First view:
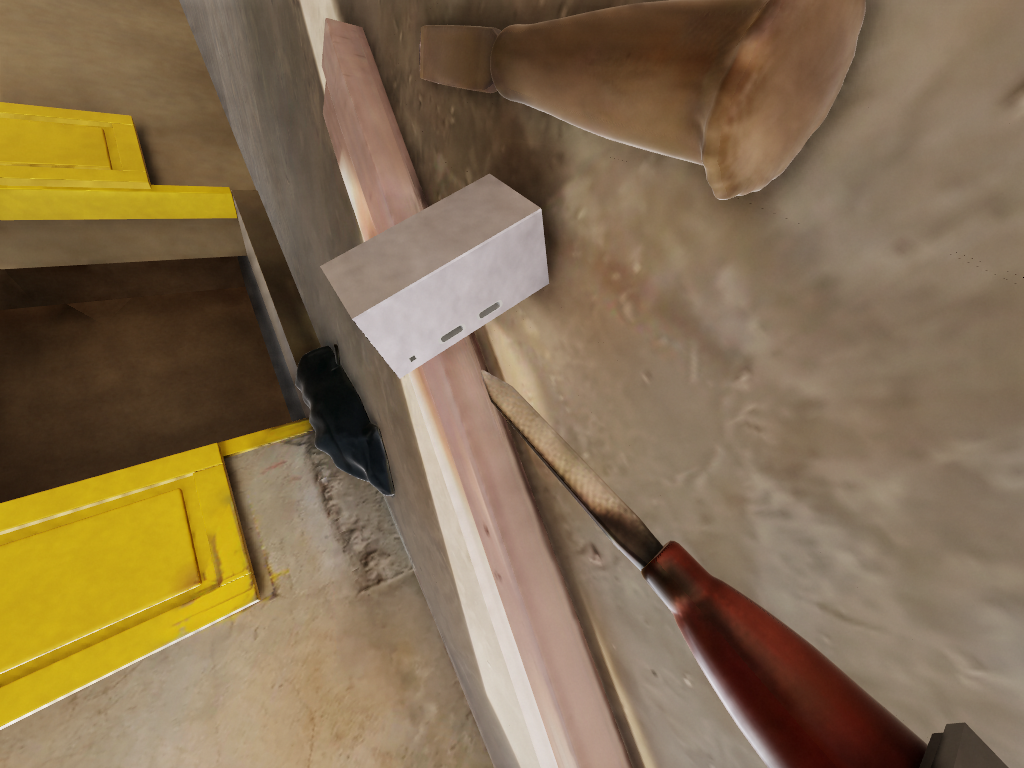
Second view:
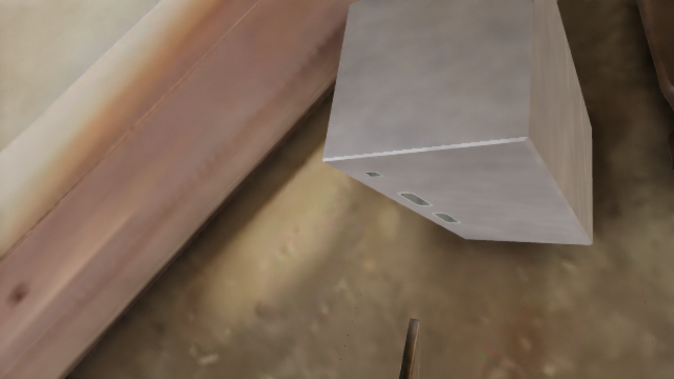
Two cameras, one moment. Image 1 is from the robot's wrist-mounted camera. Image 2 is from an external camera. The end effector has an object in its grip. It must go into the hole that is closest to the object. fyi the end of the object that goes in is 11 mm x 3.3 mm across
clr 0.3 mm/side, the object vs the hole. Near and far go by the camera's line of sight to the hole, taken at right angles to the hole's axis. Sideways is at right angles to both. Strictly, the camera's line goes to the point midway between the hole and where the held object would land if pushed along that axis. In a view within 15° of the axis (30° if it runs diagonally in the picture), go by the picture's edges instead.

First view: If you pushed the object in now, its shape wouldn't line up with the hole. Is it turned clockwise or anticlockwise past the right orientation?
It's turned clockwise past it.

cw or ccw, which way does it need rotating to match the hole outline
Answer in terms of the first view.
ccw

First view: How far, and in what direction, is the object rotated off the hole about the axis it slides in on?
14 degrees clockwise

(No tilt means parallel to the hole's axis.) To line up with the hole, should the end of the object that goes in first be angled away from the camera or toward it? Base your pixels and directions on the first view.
away

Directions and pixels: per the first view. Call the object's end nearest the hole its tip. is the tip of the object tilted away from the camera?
no

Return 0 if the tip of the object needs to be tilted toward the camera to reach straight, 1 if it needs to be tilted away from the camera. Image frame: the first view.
1

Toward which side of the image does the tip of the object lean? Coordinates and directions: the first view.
Left

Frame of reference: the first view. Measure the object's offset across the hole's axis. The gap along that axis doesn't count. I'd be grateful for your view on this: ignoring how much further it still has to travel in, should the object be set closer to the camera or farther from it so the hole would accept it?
farther
